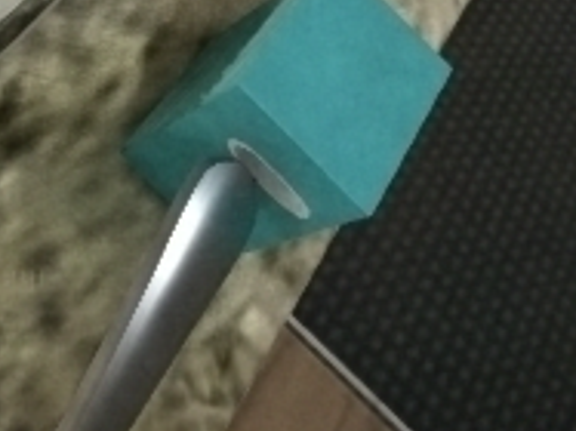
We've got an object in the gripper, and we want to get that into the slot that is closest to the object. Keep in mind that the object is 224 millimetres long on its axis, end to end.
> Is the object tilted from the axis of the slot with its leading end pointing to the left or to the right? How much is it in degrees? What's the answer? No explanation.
Left, 4°
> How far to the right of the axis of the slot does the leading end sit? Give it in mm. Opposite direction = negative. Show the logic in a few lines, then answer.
Leading end at [241, 165], slot at [268, 178]
Gap along the axis ≈ 1.2 mm
Pushed straight in, it lands at [244, 161]
Its miss has a component of 29.2 px to the left
Scale that way ≈ 4.42 px/mm
Offset = 29.2 / 4.42 = 6.6 mm
So: -6.6
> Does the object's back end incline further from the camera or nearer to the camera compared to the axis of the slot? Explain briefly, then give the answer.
If it were straight, the object would be seen about 62° from end-on
It's seen about 49° from end-on
Its back end leans 62 - 49 = 13° nearer to the camera, so its leading end points further from the camera
So: Nearer
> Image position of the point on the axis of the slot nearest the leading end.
[265, 183]
